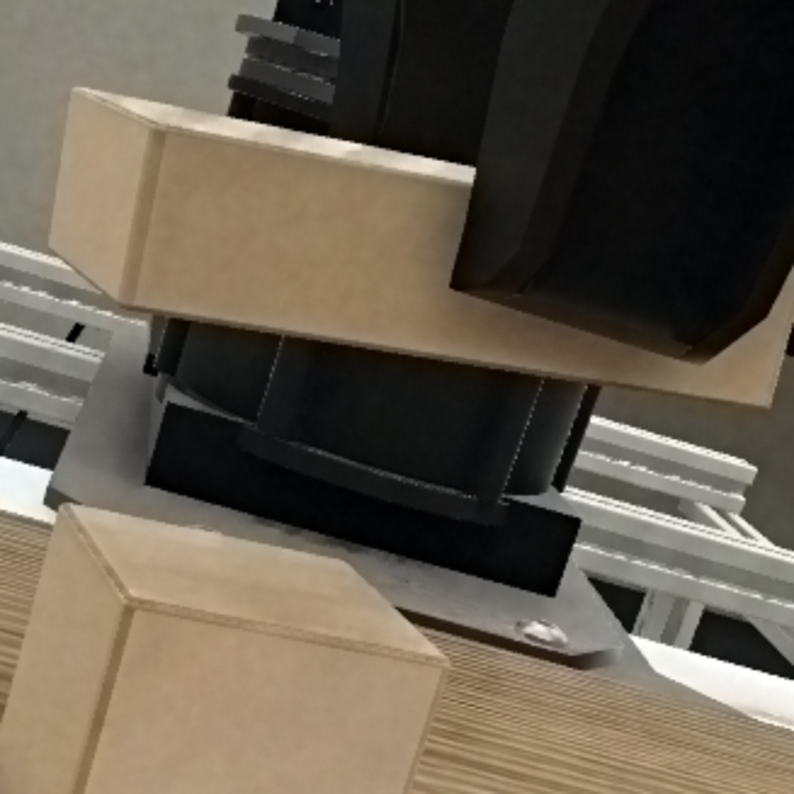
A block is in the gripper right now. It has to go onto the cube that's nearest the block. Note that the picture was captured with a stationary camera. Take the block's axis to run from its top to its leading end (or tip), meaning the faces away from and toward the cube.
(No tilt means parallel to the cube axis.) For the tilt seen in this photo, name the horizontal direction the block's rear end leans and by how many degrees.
Left, 5°
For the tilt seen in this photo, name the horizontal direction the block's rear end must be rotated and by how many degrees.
Right, 5°
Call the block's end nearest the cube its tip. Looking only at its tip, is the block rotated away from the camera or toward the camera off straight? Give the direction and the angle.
Away from the camera, 2°
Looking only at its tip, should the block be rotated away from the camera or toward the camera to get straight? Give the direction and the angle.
Toward the camera, 2°
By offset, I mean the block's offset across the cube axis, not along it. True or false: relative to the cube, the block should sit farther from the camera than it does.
False
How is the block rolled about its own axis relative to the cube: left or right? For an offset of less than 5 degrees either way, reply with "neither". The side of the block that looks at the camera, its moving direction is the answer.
neither
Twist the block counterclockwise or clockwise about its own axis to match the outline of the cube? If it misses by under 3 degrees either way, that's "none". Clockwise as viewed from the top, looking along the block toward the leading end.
none
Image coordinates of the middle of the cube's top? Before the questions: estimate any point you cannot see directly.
[248, 576]
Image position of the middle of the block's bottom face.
[408, 331]
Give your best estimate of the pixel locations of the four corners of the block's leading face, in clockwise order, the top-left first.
[44, 249], [625, 347], [778, 414], [119, 310]
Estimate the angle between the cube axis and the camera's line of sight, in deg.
76
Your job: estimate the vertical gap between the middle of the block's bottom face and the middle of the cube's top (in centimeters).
2.4
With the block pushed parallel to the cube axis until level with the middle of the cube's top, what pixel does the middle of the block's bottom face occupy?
[329, 584]
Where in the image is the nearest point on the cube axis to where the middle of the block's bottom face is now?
[326, 313]
